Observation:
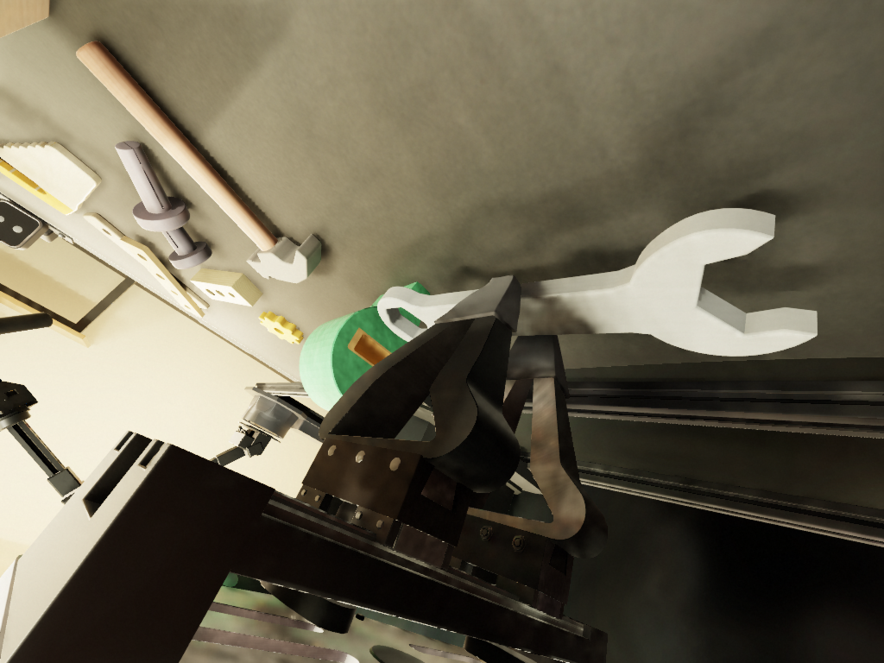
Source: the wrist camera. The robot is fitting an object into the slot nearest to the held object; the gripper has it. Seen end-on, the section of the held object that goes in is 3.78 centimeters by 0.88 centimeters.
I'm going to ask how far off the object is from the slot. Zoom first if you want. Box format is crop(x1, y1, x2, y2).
crop(220, 80, 680, 540)
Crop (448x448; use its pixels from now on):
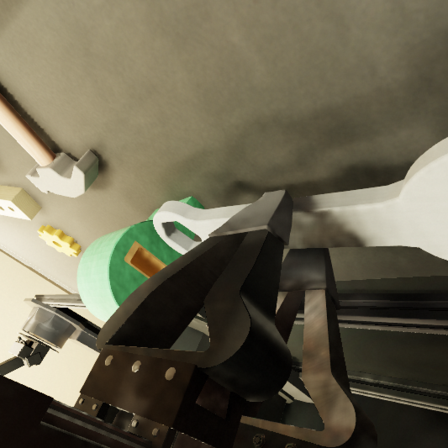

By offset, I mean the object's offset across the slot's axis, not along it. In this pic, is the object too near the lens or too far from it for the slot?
Too near

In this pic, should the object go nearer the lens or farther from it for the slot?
Farther

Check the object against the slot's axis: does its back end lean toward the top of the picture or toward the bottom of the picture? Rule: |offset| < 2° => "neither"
down

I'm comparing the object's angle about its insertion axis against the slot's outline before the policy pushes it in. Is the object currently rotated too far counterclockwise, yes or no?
No.

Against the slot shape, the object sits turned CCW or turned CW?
CW

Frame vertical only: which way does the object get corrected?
Toward the bottom

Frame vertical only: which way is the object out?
Toward the top

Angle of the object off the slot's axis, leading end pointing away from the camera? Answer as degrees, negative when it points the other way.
-1

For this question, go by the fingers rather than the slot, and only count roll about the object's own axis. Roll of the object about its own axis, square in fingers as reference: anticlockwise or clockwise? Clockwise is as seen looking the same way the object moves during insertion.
clockwise

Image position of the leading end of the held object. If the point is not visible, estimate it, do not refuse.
x=166, y=234

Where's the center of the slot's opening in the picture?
x=159, y=273

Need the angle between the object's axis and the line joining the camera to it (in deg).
36

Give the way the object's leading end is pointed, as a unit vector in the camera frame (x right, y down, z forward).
[-0.69, 0.02, 0.73]

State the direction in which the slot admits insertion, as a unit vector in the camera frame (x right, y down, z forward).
[-0.65, 0.13, 0.75]

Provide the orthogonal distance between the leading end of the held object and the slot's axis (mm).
22
